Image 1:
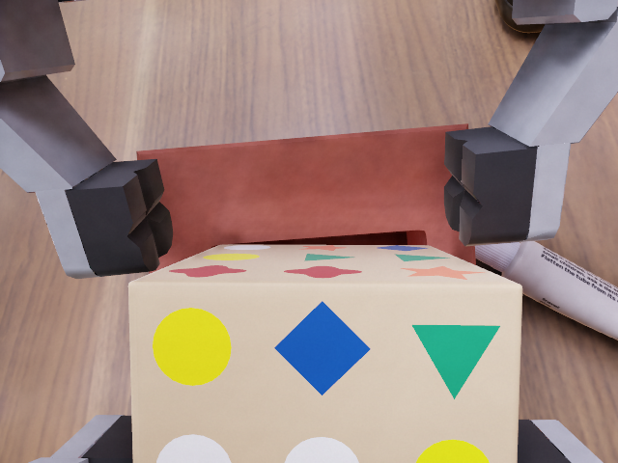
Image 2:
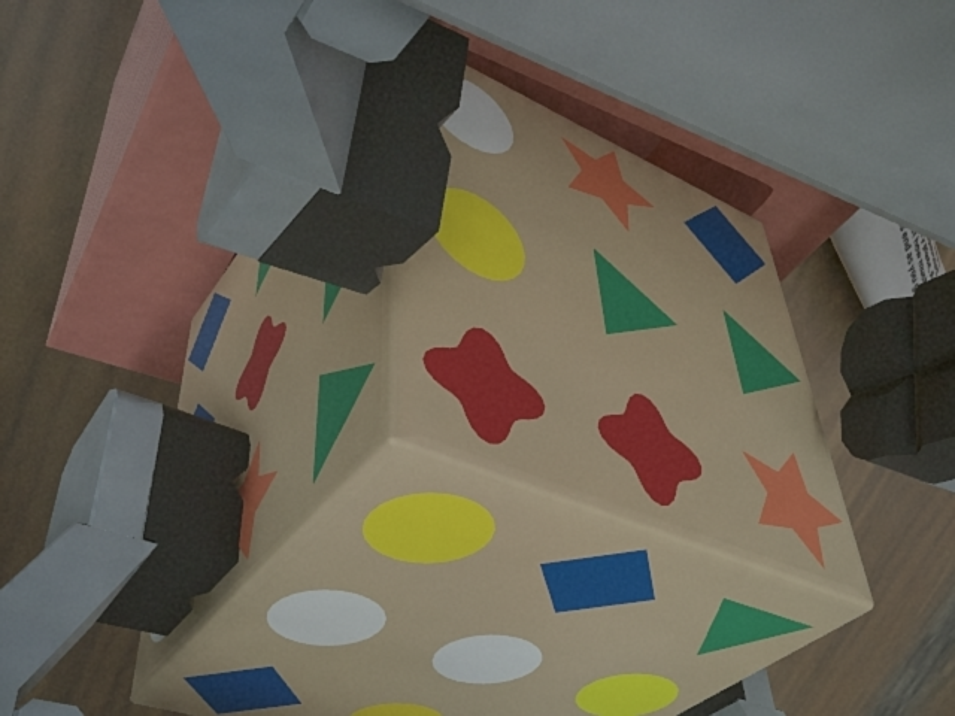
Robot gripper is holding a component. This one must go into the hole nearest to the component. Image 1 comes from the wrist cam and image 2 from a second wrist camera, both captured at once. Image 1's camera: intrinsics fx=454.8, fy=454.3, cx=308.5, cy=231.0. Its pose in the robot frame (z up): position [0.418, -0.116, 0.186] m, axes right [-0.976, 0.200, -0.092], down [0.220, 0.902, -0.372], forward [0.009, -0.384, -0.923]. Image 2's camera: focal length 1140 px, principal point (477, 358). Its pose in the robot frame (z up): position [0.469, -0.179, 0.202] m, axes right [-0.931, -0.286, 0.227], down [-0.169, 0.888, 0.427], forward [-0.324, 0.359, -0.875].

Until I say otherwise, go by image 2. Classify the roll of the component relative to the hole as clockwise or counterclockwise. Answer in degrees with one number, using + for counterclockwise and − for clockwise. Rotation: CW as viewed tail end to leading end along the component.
-4
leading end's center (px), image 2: (468, 271)
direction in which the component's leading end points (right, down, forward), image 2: [-0.04, -0.76, 0.64]
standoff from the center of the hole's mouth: 1.9 mm
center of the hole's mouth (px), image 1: (325, 343)
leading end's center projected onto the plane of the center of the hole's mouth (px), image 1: (323, 346)

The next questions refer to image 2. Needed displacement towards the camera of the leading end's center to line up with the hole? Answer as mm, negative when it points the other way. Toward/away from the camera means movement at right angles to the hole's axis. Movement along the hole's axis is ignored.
0.4
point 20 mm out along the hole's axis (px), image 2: (479, 372)
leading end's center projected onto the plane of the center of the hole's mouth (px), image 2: (467, 261)
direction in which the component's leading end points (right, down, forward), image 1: [0.04, -0.07, 1.00]
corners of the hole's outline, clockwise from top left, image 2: (370, 5), (777, 188), (542, 428), (197, 322)

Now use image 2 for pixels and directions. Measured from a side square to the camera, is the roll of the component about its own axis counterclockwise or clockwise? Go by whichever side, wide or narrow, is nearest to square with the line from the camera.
clockwise
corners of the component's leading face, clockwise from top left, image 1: (218, 243), (431, 244), (427, 451), (220, 447)
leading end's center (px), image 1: (323, 348)
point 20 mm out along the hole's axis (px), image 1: (325, 371)
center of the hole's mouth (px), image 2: (473, 258)
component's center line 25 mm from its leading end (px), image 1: (323, 386)
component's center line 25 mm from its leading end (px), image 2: (475, 418)

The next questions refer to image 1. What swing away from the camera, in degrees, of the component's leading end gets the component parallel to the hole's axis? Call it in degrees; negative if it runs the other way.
0

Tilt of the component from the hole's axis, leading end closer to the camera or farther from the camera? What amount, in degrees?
0°

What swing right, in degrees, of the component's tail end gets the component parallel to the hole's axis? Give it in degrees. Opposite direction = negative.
0

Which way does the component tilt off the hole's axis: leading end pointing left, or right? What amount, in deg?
0°
